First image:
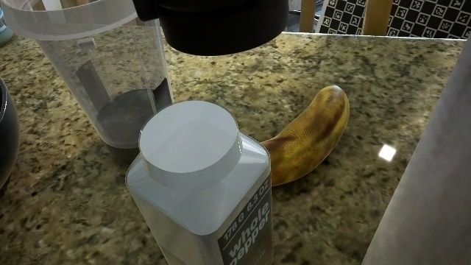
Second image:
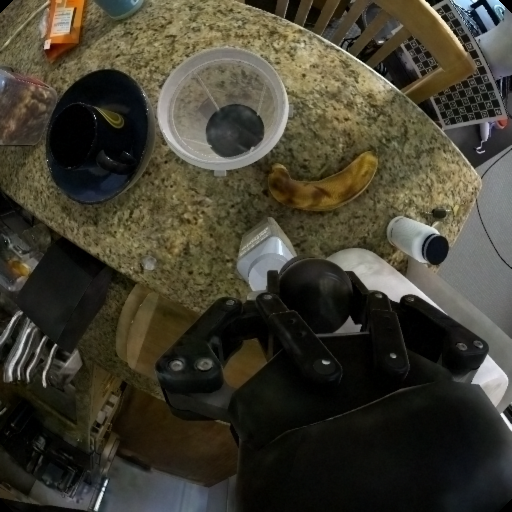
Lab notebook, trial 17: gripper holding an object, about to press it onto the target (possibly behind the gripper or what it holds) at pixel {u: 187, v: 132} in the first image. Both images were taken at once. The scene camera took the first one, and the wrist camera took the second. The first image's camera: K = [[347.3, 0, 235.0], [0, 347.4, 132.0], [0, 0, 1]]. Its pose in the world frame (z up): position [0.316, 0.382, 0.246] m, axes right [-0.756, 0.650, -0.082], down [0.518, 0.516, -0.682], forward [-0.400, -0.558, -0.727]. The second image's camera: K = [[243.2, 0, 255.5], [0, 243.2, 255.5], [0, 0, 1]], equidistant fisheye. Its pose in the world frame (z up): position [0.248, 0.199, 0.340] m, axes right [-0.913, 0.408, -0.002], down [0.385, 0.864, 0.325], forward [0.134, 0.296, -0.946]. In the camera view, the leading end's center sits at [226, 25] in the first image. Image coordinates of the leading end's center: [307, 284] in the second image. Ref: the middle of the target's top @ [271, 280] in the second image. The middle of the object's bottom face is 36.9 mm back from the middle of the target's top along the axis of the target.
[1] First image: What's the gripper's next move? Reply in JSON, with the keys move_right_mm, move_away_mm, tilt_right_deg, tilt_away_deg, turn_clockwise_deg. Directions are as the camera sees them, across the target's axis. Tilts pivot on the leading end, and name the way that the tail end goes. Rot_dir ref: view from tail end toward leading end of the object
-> {"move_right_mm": -22.8, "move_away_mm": -15.8, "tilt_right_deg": 2, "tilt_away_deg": -6, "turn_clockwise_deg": 0}
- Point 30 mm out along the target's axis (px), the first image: [172, 74]
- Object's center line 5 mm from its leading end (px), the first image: [224, 12]
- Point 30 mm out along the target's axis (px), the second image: [273, 295]
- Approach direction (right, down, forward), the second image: [0.00, -0.32, 0.95]
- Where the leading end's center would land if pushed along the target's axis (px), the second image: [299, 266]
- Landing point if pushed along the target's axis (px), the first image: [234, 98]

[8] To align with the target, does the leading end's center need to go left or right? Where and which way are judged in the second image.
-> Left

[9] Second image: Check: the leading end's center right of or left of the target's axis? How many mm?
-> 27.3 mm right
